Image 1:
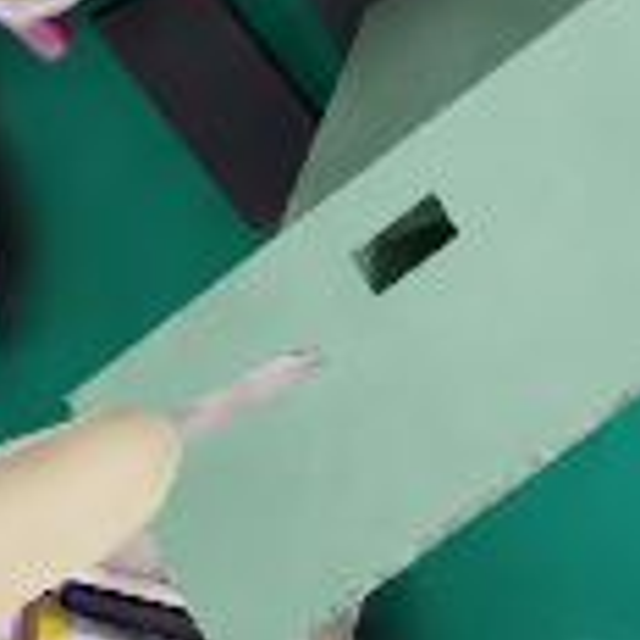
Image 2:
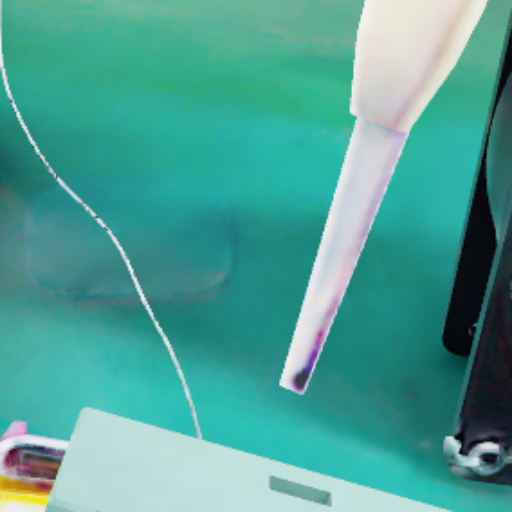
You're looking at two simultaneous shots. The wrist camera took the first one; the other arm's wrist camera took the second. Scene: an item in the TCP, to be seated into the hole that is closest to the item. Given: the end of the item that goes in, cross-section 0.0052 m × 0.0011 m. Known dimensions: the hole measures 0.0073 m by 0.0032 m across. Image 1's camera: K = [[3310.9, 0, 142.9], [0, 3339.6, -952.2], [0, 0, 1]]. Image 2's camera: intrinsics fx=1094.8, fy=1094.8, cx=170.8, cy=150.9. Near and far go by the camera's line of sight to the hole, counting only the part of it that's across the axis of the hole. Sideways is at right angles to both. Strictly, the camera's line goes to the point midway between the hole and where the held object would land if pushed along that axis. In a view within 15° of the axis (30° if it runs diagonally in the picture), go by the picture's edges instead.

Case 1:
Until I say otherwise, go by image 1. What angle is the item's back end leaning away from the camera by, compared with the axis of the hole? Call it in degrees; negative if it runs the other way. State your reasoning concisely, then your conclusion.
Leading end at (308, 357)
30 mm back along its center line: (137, 450)
If it were straight, that would be at (123, 442)
The difference has a component of 9.5 px towards the camera
At about 17.06 px/mm, that's 9.5 / 17.06 = 0.6 mm
Its back end leans asin(0.6 / 30) = 1° that way, so its leading end points away from the camera
=> -1
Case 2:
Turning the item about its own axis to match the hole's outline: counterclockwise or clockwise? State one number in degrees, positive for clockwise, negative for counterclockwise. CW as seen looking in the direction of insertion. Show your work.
Across its leading end, its midline runs from (305, 348) to (311, 366)
Matched to the hole, that would run from (303, 349) to (313, 365)
So it's rolled about 16° clockwise
=> -16
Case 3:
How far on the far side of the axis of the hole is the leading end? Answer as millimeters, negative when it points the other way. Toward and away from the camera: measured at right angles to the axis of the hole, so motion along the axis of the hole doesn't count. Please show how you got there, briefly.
Image 1: leading end at (308, 357), hole at (404, 245)
Image 2: leading end at (291, 389), hole at (300, 491)
Let g be the gap along the axis, d the offset away from image 1's camera, and s the offset downward in image 1
s ≈ 3.9 mm
In image 1 it looks 8.0 mm out along the axis: 0.33 g + 0.94 d - 0.02 s = 8.0
In image 2 it looks 9.6 mm out along the axis: 0.88 g + 0.01 d - 0.47 s = 9.6
Solving: g = 12.9 mm, d = 4.0 mm
=> 4.0
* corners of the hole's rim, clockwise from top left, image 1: (348, 255), (433, 191), (461, 234), (376, 298)
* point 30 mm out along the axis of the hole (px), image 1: (245, 308)
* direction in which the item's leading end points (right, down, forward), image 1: [0.35, 0.19, 0.91]
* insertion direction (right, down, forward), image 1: [0.38, 0.20, 0.90]
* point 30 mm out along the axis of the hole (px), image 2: (380, 246)
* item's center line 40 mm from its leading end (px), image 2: (412, 32)
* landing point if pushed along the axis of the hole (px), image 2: (258, 492)
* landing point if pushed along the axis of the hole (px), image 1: (373, 327)
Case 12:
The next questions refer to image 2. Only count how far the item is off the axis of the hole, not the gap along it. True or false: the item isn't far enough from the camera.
True
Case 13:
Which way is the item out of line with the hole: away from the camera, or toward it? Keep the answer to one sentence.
It is out of line toward the camera.
